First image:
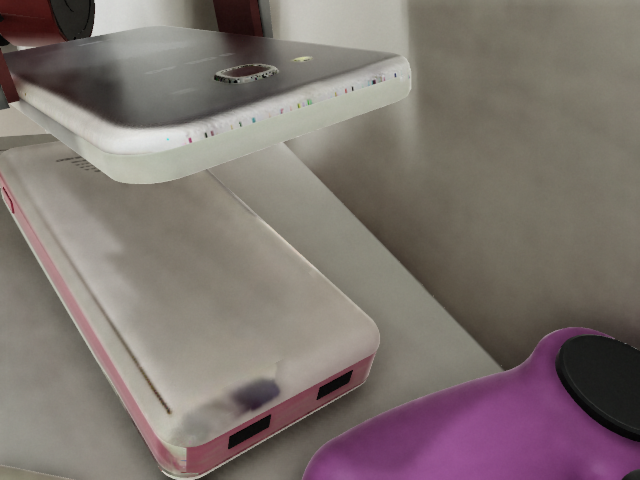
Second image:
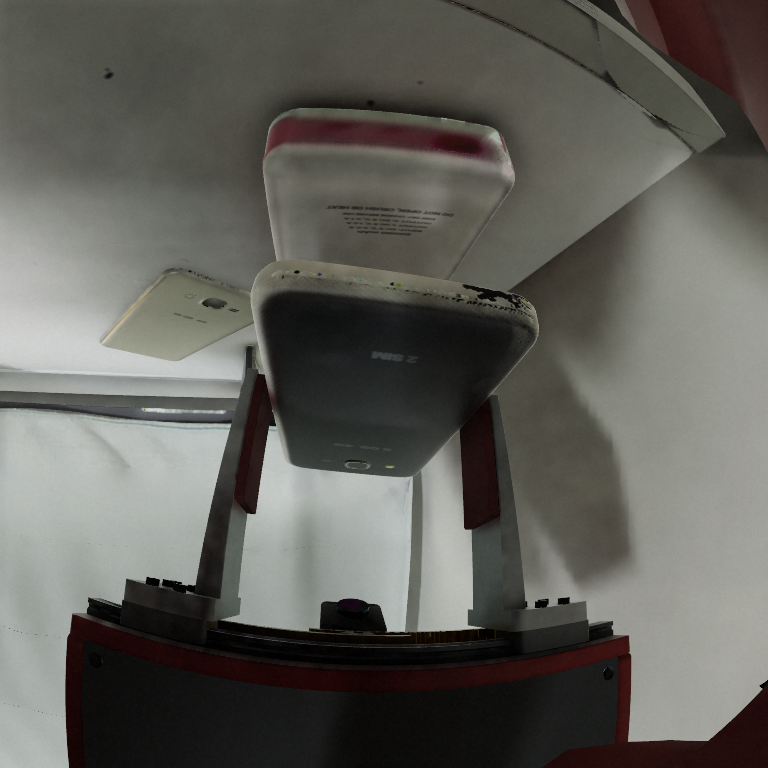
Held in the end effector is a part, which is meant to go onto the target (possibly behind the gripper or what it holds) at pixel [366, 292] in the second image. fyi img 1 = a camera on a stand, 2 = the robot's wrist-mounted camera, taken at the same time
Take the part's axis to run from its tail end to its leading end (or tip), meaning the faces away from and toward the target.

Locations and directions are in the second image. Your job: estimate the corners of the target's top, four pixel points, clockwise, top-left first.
(271, 168), (513, 187), (406, 347), (296, 347)
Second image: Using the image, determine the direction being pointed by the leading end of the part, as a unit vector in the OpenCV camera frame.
[0.04, -0.88, 0.48]
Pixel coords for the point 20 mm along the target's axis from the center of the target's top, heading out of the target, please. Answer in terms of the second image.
(368, 336)
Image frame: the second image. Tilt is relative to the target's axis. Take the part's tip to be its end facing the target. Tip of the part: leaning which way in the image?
Right
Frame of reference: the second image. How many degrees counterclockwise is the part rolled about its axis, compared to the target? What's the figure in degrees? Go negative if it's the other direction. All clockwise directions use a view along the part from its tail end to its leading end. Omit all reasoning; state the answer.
-0.3
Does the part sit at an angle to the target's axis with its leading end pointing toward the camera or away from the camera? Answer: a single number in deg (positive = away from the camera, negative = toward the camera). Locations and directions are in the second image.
15.4
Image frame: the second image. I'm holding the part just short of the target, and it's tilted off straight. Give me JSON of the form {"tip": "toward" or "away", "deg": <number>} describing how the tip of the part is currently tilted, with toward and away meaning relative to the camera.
{"tip": "away", "deg": 15.4}
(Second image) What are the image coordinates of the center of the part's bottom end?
(368, 404)
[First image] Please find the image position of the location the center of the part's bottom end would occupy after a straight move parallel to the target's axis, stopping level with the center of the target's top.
(159, 222)
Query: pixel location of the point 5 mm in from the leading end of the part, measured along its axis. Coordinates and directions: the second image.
(367, 416)
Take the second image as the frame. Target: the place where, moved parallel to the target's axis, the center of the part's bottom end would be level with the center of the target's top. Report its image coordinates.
(363, 289)
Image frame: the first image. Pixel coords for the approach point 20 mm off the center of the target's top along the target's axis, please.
(167, 176)
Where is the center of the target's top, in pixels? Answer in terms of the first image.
(167, 226)
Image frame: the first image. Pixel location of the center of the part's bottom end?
(157, 87)
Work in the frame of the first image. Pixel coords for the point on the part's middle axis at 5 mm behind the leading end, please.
(152, 70)
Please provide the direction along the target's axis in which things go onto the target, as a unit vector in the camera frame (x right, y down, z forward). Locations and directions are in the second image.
[-0.05, -0.97, 0.22]
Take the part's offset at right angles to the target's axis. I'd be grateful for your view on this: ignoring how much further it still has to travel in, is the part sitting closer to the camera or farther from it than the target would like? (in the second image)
closer
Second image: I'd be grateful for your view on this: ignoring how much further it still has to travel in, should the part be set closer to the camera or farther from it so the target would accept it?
farther
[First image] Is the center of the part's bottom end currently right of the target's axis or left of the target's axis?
left
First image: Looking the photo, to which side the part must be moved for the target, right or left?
Right
